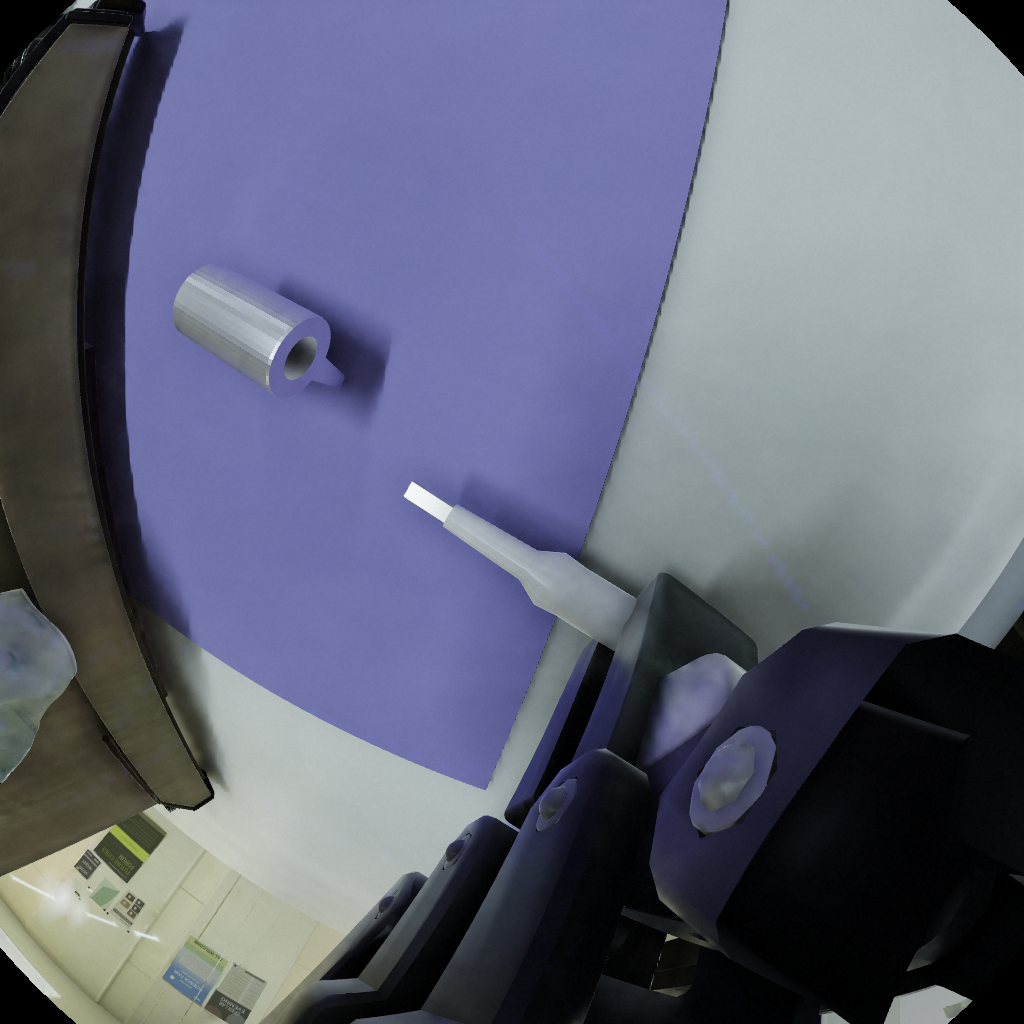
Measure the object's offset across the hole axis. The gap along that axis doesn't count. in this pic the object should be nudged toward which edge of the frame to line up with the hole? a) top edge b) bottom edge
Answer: a

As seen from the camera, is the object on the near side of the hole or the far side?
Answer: far
